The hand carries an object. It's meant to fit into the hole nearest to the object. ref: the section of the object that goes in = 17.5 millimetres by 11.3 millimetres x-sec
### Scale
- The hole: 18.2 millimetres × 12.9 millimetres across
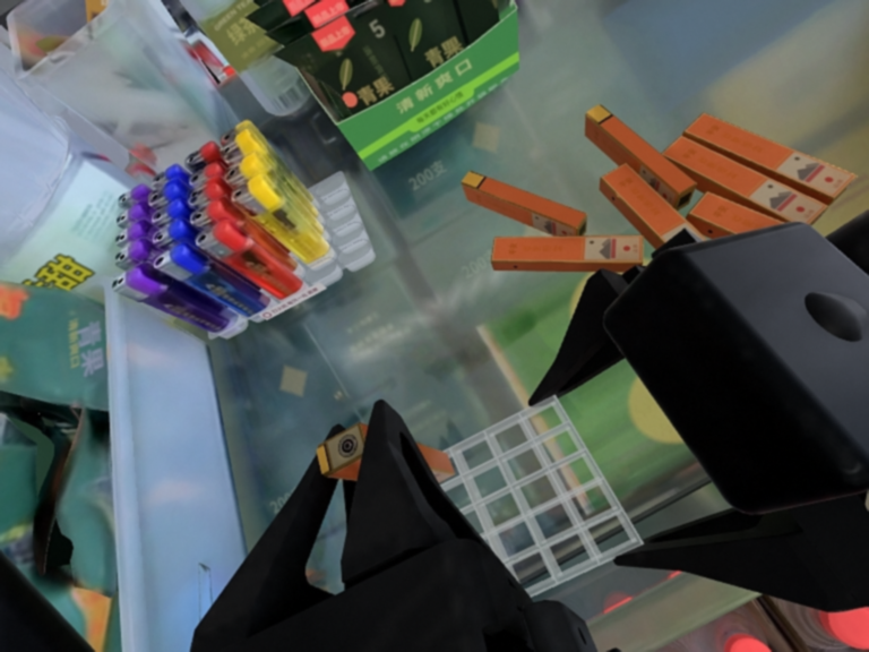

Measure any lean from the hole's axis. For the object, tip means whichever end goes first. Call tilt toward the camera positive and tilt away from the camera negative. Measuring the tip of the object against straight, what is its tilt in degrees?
+6°
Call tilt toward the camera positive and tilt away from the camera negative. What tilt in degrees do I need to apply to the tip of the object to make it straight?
-6°
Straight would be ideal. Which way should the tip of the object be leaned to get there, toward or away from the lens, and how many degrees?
Away from the lens, 6°
